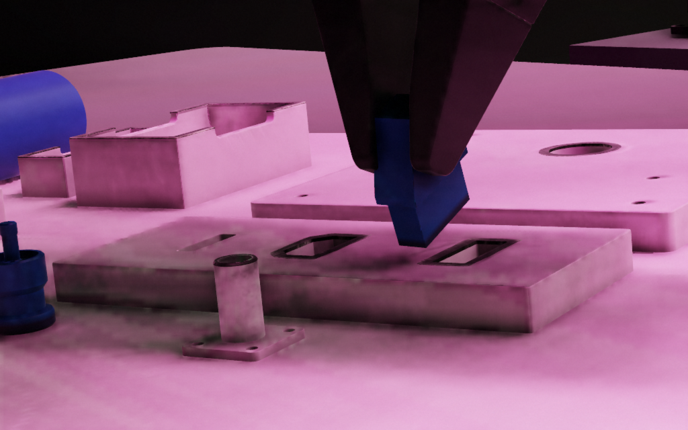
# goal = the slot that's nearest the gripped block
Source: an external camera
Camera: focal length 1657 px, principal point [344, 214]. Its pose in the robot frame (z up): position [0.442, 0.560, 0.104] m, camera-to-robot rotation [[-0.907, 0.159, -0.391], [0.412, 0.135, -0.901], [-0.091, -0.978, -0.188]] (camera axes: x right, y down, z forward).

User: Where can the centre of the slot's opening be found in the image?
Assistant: [470, 251]
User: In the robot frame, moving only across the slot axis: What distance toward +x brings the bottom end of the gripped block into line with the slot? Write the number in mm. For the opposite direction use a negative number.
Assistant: -6
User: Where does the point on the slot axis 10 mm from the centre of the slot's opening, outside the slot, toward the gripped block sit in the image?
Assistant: [466, 203]
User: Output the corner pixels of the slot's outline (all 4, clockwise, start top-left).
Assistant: [431, 262], [475, 240], [508, 241], [464, 263]
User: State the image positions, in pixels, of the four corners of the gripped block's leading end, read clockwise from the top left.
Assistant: [443, 197], [470, 199], [426, 248], [398, 245]
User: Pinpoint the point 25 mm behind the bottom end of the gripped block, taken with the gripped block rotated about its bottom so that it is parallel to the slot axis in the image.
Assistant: [424, 98]
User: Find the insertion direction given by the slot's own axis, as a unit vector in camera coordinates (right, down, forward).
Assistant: [0.09, 0.98, 0.19]
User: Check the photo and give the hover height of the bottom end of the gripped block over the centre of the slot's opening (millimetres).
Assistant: 7 mm
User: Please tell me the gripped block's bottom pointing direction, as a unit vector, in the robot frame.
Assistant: [-0.28, -0.20, -0.94]
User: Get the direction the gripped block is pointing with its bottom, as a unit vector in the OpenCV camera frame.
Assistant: [0.25, 0.85, 0.47]
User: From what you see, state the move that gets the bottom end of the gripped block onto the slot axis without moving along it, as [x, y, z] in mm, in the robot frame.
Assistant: [-6.2, 2.5, 0.0]
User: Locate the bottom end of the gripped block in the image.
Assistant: [434, 221]
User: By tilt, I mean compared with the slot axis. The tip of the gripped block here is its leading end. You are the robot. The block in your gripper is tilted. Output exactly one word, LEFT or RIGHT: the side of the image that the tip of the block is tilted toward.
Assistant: RIGHT
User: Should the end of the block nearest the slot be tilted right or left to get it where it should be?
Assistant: left
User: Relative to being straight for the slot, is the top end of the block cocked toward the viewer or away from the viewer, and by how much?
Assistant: Toward the viewer, 18°
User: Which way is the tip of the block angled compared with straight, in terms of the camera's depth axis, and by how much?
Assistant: Away from the camera, 18°
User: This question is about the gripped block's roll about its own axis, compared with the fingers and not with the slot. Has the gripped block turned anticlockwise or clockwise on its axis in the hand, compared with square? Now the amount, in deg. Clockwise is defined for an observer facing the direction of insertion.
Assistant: Clockwise, 5 degrees
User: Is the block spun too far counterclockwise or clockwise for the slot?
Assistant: Clockwise
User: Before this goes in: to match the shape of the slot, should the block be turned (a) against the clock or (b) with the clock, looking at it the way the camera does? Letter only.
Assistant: a
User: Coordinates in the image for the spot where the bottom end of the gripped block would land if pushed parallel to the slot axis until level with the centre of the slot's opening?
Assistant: [437, 254]
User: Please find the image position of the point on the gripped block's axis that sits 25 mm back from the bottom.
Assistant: [405, 113]
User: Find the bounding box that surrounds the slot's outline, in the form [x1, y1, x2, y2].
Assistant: [431, 240, 508, 263]
